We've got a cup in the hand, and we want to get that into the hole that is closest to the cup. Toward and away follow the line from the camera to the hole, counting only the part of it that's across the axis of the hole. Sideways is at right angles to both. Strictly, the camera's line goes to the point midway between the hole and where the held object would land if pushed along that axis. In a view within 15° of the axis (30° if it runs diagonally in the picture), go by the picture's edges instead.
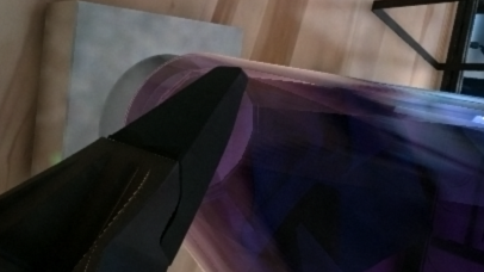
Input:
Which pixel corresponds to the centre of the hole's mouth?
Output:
(164, 122)
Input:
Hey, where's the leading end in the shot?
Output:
(190, 123)
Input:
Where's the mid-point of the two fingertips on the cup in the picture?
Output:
(285, 133)
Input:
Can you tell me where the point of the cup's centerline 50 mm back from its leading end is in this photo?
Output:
(272, 172)
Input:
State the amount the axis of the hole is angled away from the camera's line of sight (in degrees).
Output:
35.8°
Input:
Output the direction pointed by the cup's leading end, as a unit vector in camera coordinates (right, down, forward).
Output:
[-0.61, -0.19, 0.77]
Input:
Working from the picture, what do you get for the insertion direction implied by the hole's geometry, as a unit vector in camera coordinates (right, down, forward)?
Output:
[-0.68, -0.07, 0.73]
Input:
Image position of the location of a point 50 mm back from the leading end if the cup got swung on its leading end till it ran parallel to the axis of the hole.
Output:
(281, 152)
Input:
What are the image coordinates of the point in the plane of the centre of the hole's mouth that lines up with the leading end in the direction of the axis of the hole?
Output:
(154, 112)
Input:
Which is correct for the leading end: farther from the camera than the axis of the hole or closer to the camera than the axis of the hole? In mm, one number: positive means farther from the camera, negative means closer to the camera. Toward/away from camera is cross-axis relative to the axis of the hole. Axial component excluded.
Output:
-7.6
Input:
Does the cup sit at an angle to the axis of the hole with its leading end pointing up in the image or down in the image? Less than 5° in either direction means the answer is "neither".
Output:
Up
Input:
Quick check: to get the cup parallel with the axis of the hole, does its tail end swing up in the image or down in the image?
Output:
Up
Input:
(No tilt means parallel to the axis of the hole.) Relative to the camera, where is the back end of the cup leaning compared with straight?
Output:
Toward the camera
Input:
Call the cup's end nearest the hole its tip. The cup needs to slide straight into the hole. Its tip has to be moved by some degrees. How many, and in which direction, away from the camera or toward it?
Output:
1.7 degrees, toward the camera.
